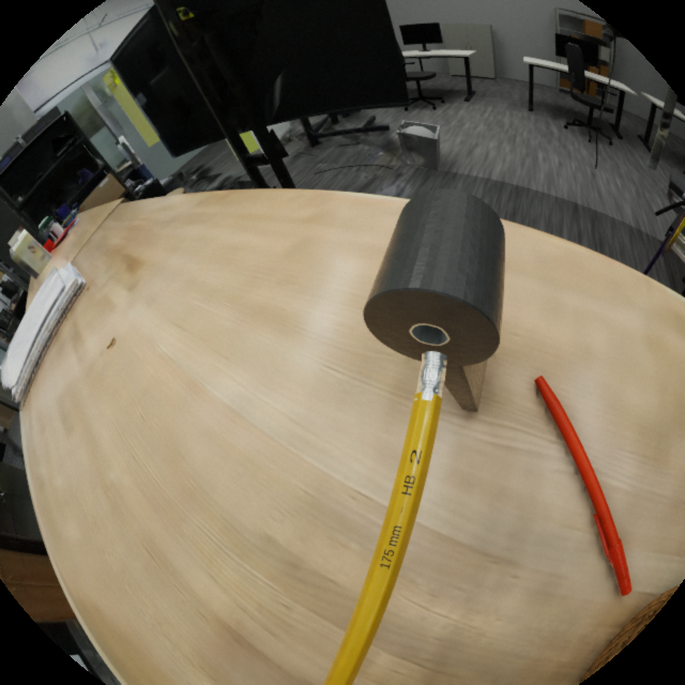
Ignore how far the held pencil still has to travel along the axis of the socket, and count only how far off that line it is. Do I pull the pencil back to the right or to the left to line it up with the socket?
left
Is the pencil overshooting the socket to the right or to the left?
right
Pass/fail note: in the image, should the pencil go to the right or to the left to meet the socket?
To the left
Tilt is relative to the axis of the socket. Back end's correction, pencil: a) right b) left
b
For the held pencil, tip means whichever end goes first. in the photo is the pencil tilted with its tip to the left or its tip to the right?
left
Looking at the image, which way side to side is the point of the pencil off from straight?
Left
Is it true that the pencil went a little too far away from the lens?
No
